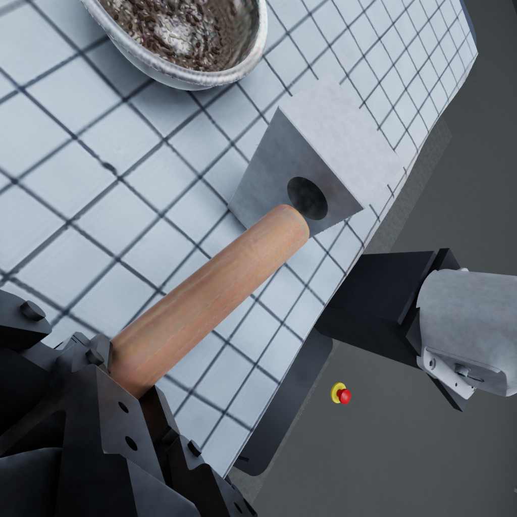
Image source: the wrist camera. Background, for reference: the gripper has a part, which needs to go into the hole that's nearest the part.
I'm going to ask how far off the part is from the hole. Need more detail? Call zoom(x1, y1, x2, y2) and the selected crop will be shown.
zoom(190, 140, 400, 350)
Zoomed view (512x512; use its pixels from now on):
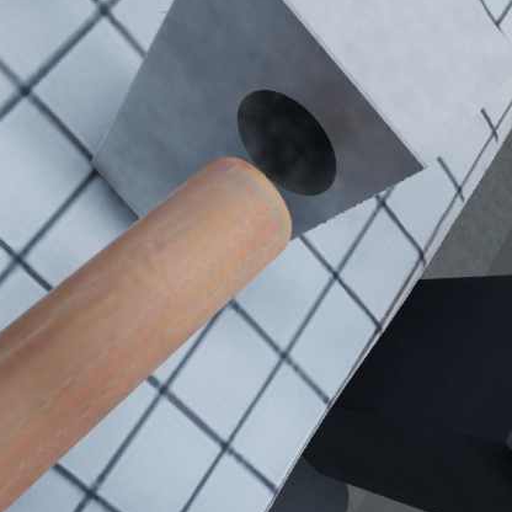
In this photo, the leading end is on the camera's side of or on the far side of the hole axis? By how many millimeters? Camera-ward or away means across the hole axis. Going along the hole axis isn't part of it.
2.4 mm to the far side
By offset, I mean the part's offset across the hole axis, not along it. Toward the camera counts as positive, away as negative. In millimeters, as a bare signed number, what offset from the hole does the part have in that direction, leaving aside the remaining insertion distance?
-2.4
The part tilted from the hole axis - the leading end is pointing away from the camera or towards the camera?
towards
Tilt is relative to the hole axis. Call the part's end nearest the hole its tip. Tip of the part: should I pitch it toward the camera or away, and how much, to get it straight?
Away, 2.0°
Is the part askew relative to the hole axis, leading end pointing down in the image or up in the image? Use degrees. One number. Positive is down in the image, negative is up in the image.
2.0
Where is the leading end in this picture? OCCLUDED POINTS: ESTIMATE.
(254, 199)
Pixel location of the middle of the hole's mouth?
(284, 145)
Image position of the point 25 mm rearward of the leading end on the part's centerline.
(181, 262)
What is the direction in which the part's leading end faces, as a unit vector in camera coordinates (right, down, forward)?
[0.71, -0.62, 0.34]
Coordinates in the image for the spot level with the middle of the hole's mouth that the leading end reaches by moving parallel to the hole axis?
(292, 163)
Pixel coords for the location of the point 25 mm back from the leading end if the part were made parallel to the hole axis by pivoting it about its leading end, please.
(185, 264)
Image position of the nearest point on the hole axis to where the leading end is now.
(245, 181)
